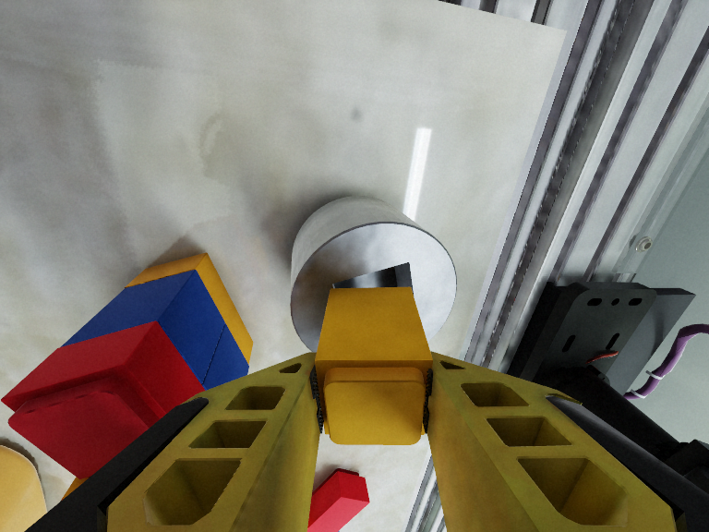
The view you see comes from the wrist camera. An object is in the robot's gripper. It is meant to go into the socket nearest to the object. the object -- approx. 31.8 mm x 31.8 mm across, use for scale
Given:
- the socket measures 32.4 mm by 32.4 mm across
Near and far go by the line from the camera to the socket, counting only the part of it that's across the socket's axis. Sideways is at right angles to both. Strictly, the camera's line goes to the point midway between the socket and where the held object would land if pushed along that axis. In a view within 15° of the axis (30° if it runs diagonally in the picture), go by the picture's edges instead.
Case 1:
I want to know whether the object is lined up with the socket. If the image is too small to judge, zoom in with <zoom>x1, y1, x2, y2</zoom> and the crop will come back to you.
<zoom>260, 210, 480, 430</zoom>
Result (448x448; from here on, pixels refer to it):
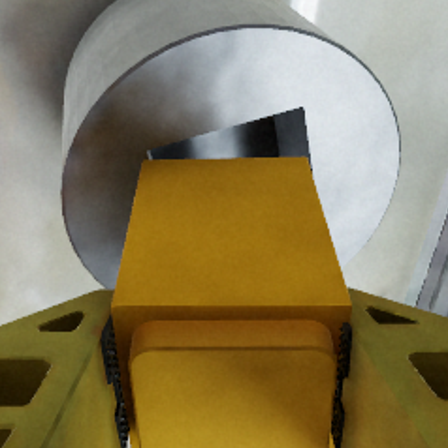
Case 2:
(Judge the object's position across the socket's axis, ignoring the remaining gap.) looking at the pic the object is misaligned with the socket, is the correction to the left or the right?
to the right
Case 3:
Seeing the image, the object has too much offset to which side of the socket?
The left
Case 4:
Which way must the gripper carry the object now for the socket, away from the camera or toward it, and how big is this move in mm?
Toward the camera, 2.4 mm.
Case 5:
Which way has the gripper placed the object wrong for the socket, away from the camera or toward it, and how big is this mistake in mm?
Away from the camera, 2.4 mm.
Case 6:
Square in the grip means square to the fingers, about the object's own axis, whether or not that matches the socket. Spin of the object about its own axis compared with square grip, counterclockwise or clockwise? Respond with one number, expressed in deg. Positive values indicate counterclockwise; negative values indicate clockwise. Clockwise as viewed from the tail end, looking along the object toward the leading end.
0
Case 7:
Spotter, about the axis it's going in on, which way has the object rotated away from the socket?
Clockwise
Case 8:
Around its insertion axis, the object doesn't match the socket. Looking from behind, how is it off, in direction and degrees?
Clockwise by 10°
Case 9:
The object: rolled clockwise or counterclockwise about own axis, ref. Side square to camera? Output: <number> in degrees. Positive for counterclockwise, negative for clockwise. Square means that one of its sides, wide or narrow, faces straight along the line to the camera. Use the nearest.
-1
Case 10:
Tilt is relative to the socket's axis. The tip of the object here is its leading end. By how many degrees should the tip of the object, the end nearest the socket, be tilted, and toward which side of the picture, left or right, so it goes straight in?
12° to the left
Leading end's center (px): [225, 224]
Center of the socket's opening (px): [239, 193]
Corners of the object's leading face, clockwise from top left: [142, 159], [307, 156], [300, 283], [153, 284]
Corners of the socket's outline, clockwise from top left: [146, 150], [303, 105], [320, 230], [182, 271]
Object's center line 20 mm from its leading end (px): [228, 295]
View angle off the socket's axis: 37°
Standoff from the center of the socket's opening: 4.6 mm
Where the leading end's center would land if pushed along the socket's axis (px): [220, 211]
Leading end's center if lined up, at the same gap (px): [245, 205]
